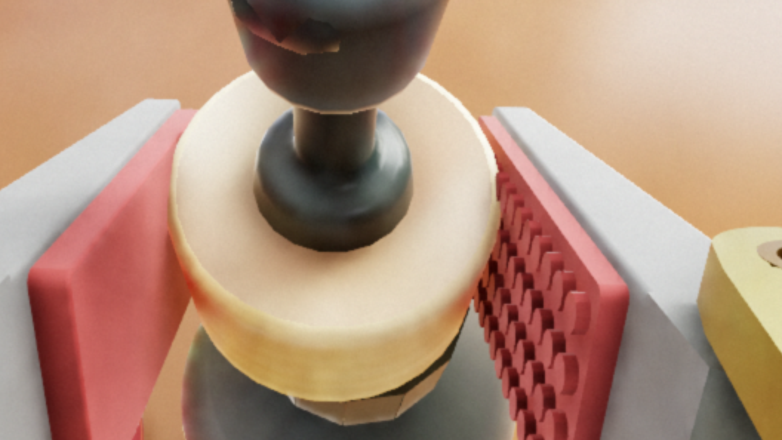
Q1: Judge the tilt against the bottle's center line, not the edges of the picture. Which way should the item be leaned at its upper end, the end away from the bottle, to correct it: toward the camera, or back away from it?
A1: Toward the camera
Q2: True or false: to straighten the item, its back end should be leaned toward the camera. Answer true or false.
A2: true
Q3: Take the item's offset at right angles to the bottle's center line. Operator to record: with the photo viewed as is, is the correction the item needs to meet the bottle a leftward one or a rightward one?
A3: Rightward
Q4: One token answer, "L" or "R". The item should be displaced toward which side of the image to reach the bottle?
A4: R
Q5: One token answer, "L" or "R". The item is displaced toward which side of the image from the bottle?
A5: L
